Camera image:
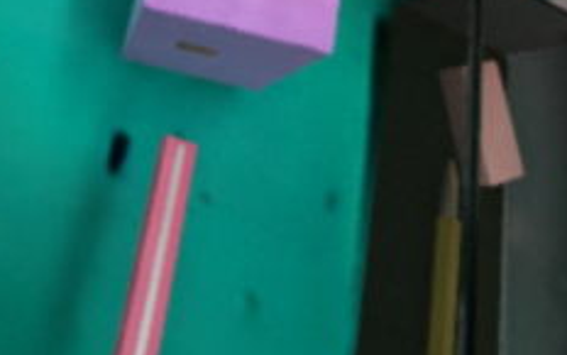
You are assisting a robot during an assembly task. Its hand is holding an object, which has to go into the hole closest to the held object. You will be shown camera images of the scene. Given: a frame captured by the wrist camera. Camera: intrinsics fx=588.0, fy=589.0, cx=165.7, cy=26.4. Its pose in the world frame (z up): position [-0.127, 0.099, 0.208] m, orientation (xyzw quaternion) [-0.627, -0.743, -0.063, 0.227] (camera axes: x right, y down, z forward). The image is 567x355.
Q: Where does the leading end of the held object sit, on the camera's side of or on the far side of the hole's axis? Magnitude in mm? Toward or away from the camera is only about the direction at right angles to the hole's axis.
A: Unclear from this view: probably between 3 mm to the camera's side and 9 mm to the far side. I'd look again from closer, or from another side.
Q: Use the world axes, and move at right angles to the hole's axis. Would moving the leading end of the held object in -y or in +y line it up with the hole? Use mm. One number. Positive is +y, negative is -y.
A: 0
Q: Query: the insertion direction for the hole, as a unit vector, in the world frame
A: [-0.99, 0.10, 0.00]
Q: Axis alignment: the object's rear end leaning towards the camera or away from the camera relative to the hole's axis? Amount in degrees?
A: 13.3 degrees towards
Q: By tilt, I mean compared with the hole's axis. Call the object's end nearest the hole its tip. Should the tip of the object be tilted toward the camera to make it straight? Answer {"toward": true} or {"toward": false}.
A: {"toward": true}
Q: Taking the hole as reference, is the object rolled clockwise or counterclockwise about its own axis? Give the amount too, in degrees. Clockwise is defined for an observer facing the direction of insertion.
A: Can't tell exactly from this view: probably between 20.0 degrees clockwise and 13.0 degrees counterclockwise. A closer look or another angle would help.
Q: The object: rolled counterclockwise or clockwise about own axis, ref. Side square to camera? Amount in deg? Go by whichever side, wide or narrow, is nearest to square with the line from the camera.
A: Unclear from this view: somewhere between 37.0 degrees clockwise and 3.0 degrees clockwise. A closer look or another angle would help.
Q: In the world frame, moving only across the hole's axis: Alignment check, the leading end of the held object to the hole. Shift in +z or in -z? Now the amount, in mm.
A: 1 mm -z
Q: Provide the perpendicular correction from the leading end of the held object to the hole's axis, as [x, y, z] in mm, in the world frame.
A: [0.0, -0.3, -0.6]
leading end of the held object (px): (179, 141)
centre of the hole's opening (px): (196, 49)
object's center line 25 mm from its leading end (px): (162, 224)
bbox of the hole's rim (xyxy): [176, 41, 216, 55]
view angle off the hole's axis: 74.3 degrees
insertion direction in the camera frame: [0.20, -0.93, 0.30]
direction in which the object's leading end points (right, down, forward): [0.20, -0.84, 0.51]
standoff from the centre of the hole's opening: 30 mm
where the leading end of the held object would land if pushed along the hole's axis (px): (197, 48)
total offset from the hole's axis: 1 mm
